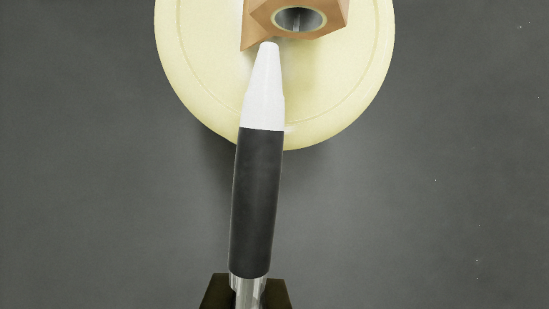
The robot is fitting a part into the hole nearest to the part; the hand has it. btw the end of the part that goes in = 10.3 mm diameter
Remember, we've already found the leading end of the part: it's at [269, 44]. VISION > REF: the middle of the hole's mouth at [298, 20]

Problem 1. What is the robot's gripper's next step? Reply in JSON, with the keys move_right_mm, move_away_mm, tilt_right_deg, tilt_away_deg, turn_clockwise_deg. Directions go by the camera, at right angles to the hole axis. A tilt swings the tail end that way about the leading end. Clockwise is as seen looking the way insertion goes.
{"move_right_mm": 6.1, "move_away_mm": 2.7, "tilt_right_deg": 1, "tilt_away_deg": -4, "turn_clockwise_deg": 0}
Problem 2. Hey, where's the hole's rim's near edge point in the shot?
[301, 7]
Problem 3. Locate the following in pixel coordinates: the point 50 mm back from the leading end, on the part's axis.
[250, 253]
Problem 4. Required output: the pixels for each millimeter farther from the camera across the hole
2.2
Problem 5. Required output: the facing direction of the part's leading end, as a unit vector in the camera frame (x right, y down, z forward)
[0.10, -0.99, -0.14]
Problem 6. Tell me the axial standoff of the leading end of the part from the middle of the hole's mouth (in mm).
6.9 mm
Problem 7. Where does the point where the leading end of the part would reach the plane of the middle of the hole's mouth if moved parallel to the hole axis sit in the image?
[272, 12]
